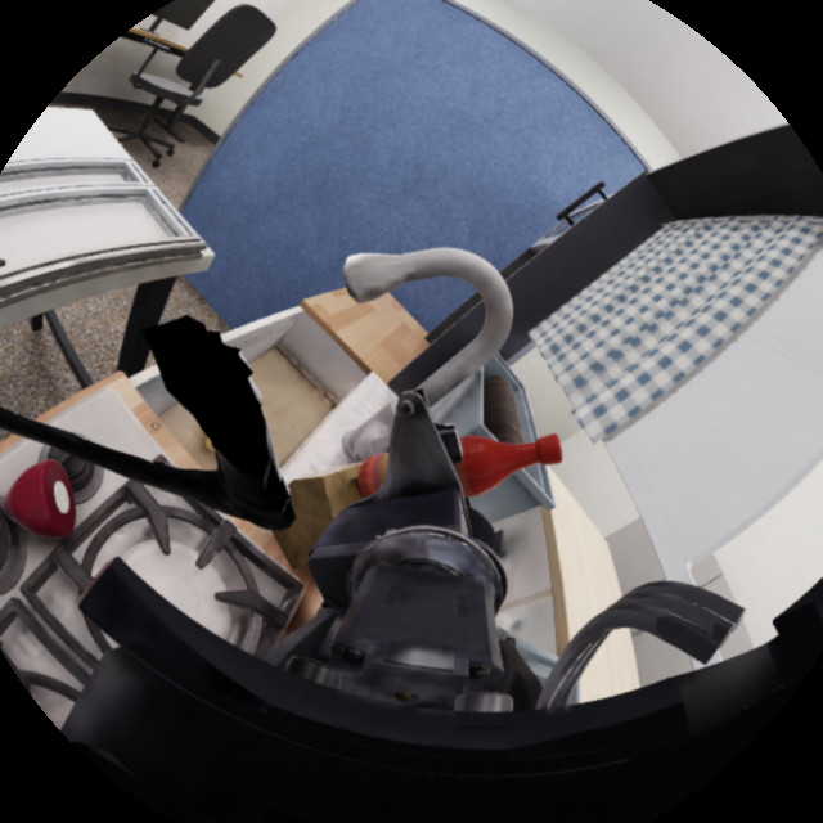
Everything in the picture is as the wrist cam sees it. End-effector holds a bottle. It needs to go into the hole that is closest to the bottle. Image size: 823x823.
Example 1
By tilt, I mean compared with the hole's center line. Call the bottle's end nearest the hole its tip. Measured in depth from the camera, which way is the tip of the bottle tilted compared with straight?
Toward the camera

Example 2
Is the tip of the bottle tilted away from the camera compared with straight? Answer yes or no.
no

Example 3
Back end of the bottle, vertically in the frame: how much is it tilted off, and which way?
1.7°, up

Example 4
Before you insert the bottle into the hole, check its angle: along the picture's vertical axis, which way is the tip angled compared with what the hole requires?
Down

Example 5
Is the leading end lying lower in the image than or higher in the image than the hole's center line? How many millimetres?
higher, 11.3 mm

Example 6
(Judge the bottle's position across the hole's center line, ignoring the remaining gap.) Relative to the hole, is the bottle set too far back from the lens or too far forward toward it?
Too far forward toward the lens, 17.1 mm.

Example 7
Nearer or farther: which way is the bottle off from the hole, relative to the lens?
Nearer

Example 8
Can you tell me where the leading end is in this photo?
[369, 483]

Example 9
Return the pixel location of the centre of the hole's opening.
[359, 501]

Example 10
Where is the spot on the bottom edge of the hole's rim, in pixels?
[362, 525]

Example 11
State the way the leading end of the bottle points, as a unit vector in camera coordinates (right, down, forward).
[-0.90, 0.22, 0.36]

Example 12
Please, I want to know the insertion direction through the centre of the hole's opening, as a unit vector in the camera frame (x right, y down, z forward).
[-0.87, 0.21, 0.44]

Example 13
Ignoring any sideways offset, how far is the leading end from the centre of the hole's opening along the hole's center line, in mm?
22.1 mm

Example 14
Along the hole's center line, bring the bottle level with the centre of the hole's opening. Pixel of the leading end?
[342, 486]
